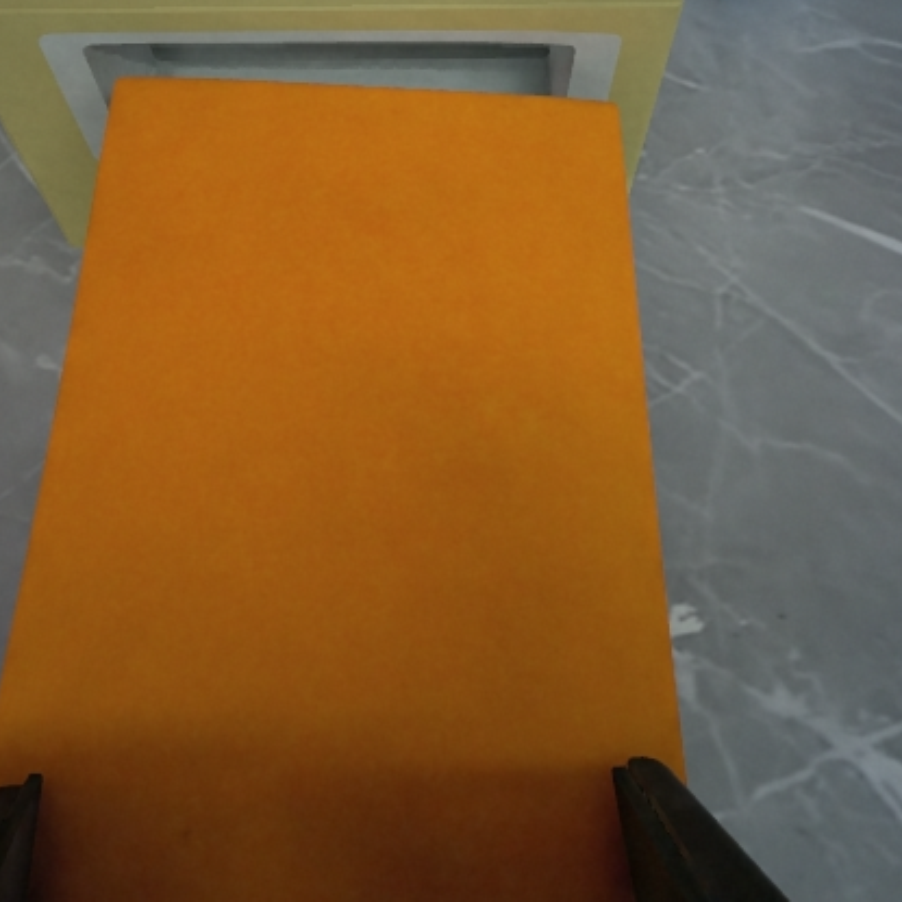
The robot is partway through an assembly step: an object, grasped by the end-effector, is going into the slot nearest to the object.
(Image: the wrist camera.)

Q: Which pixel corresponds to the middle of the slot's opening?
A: [330, 102]
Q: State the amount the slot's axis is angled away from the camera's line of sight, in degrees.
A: 42 degrees
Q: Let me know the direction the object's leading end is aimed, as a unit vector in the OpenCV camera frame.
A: [0.03, -0.91, 0.41]
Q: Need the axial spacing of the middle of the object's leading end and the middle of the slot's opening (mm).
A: 5.1 mm
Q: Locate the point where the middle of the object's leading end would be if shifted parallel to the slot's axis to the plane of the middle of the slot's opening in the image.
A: [370, 103]
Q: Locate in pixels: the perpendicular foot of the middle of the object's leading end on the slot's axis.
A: [327, 125]
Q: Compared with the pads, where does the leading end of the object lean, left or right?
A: Right
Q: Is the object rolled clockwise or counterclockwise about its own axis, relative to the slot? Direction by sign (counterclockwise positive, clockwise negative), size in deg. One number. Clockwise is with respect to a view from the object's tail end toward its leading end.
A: -6
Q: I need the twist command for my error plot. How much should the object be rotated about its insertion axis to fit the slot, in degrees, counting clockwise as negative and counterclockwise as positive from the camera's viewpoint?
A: 6°
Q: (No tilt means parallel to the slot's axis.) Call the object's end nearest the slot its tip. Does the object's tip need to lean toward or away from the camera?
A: It needs to lean away from the camera.
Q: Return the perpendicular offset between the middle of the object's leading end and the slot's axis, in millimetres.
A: 6.0 mm
